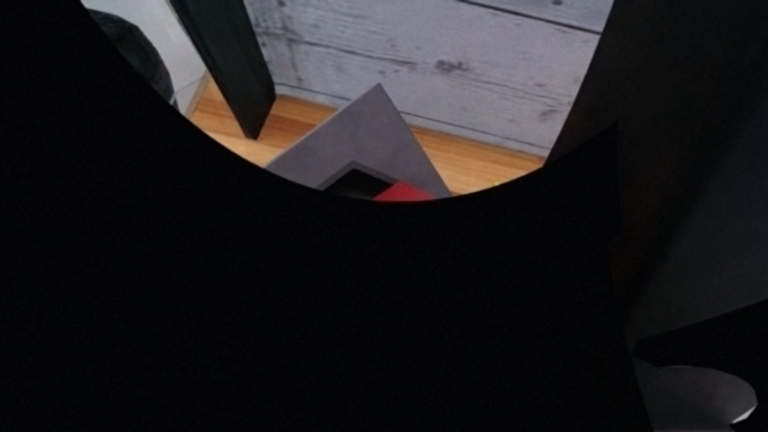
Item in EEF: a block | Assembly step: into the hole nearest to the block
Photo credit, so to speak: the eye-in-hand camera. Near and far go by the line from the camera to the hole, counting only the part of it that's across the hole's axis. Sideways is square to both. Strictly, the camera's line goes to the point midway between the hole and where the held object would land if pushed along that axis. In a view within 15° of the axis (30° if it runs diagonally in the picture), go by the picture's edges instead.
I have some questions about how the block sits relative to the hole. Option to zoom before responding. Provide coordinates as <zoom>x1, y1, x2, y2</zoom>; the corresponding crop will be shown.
<zoom>250, 90, 520, 360</zoom>
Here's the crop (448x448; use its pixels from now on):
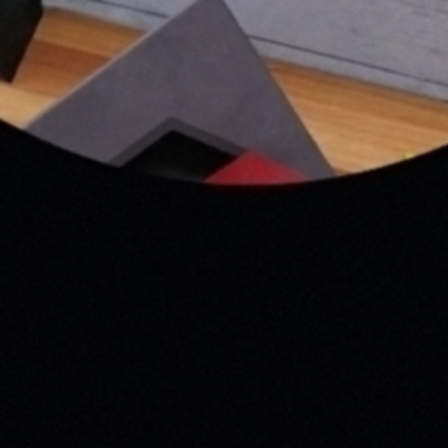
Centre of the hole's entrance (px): (181, 209)
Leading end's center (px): (255, 229)
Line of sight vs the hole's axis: 18 degrees
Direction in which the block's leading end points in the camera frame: [0.09, -0.29, 0.95]
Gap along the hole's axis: 17 mm
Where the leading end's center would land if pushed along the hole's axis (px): (244, 210)
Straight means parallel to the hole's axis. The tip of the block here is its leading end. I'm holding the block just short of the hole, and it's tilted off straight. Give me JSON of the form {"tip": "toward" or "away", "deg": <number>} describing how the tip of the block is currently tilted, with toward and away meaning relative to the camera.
{"tip": "away", "deg": 6}
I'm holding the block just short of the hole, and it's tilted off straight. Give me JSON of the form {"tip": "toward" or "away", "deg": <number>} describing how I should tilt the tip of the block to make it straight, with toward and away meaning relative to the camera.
{"tip": "toward", "deg": 6}
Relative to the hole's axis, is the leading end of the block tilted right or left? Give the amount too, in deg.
12 degrees right
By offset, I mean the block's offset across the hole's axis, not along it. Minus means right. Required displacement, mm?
16 mm
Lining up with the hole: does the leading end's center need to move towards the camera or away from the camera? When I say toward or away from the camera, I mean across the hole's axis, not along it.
Towards
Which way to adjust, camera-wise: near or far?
Near.
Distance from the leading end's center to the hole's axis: 18 mm
